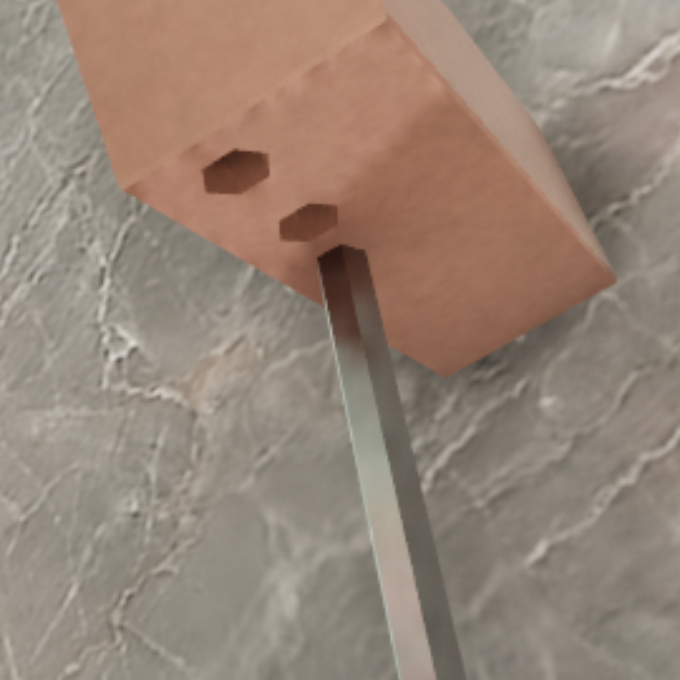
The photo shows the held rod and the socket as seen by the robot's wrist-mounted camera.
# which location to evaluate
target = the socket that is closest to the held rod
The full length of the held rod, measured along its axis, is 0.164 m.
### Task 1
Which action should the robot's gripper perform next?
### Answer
Tilt the held rod's tail end 7° to the right and 15° further from the camera, pivoting on its leading end. Move the held rod 1 mm to the left and 4 mm nearer to the camera. Then push it straight in.

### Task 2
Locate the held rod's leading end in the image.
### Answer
(342, 263)

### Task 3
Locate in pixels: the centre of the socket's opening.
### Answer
(308, 223)

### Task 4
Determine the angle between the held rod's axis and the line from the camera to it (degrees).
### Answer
47°

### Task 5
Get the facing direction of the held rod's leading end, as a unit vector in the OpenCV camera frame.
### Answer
[-0.21, -0.76, 0.61]

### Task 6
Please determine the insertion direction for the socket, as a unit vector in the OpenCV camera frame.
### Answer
[-0.37, -0.85, 0.38]

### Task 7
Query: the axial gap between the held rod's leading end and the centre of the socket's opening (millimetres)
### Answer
3 mm

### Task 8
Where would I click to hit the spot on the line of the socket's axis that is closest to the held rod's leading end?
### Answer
(319, 250)

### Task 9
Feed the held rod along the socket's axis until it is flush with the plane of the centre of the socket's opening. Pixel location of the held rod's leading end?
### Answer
(331, 237)
